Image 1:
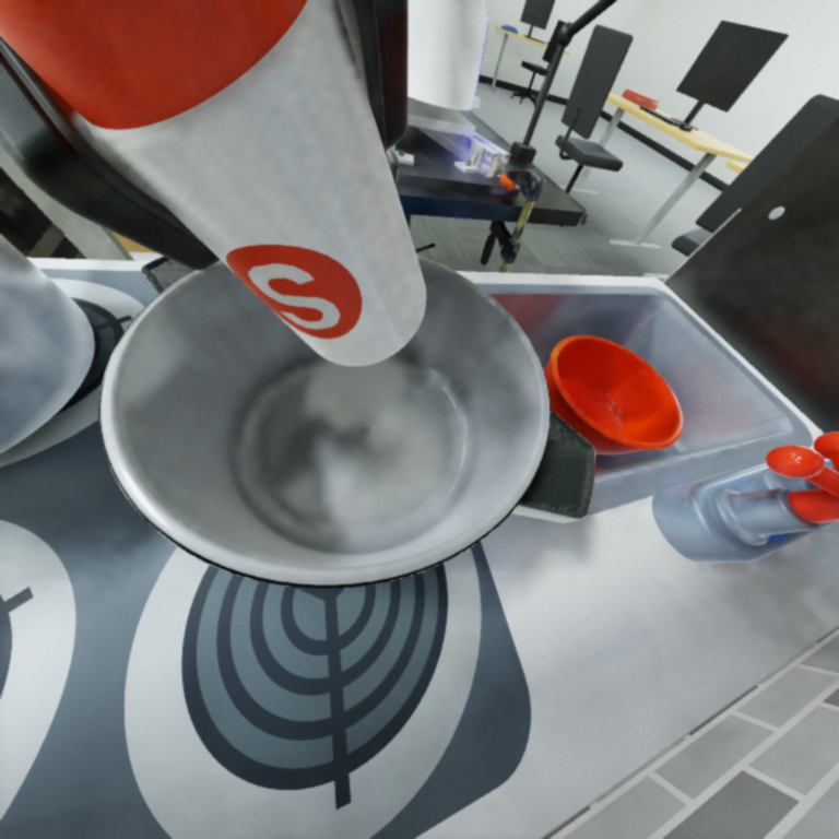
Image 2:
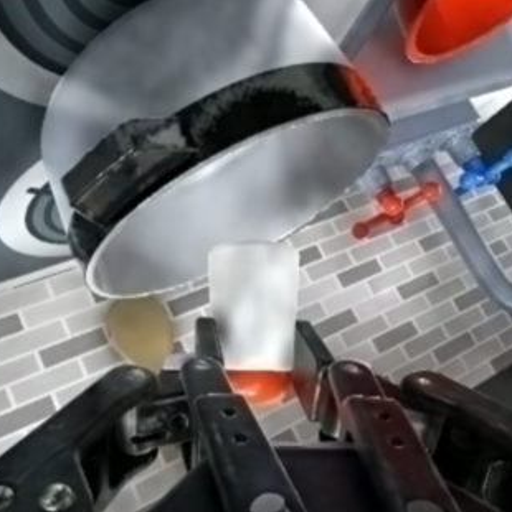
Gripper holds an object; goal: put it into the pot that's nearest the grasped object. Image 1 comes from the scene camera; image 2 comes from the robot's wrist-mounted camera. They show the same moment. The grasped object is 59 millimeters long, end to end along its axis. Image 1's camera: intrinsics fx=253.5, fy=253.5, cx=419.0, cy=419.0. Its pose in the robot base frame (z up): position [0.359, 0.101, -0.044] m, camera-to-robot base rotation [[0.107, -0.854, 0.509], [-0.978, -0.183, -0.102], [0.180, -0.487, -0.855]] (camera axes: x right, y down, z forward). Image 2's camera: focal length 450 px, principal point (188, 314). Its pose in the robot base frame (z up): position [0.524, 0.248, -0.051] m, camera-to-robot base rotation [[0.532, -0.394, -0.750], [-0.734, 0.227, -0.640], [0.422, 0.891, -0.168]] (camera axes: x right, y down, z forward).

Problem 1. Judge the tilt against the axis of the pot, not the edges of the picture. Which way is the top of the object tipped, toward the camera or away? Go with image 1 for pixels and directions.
toward

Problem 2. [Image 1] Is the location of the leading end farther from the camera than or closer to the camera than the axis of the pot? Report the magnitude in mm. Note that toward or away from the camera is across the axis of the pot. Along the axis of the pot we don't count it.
farther, 1.6 mm

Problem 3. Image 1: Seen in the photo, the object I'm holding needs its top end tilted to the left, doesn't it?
No

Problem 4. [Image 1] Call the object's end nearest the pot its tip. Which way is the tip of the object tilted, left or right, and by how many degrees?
Right, 22.2 degrees
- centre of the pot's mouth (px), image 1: (364, 348)
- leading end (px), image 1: (365, 310)
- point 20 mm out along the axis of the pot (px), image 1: (363, 288)
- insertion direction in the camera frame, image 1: [-0.18, 0.49, 0.85]
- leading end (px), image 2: (253, 251)
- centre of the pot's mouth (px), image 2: (236, 225)
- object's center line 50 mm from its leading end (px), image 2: (251, 382)
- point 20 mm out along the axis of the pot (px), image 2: (259, 270)
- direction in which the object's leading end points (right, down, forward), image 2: [0.03, -0.99, 0.11]
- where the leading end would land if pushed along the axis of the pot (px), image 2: (238, 223)
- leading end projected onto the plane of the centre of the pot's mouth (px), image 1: (365, 344)

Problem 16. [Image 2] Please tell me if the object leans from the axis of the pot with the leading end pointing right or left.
right

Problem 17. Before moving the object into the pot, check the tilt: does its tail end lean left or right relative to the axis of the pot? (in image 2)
left

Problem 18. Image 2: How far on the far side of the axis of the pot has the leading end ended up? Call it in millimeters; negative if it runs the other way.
-1.0

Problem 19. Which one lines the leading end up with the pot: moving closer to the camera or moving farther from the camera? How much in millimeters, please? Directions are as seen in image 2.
farther, 1.0 mm
